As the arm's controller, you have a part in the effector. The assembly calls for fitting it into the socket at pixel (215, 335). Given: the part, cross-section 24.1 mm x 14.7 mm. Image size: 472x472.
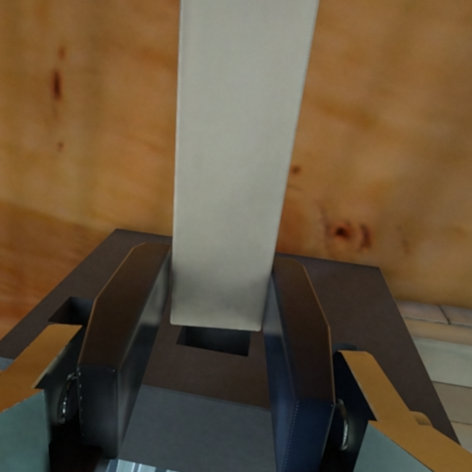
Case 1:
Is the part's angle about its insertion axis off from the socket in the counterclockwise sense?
Yes.
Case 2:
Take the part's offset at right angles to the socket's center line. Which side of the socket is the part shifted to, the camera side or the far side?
The camera side, 17.1 mm.
